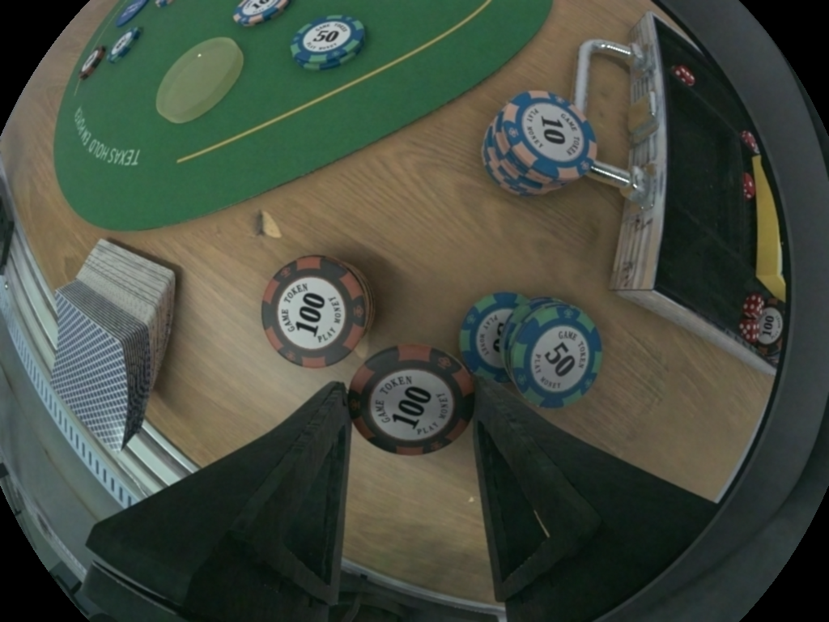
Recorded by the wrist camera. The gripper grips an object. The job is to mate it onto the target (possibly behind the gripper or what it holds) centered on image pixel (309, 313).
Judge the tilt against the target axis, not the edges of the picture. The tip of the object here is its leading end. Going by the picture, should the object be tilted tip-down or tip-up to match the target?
tip-down
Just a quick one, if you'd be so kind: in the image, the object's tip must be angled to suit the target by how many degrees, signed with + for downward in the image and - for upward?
+10°
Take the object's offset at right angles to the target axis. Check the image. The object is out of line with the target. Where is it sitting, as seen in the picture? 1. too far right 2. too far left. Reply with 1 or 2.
1
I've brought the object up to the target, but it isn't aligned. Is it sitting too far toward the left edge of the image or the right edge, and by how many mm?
The right edge, 35 mm
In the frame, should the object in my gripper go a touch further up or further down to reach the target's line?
up
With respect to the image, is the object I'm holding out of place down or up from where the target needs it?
down
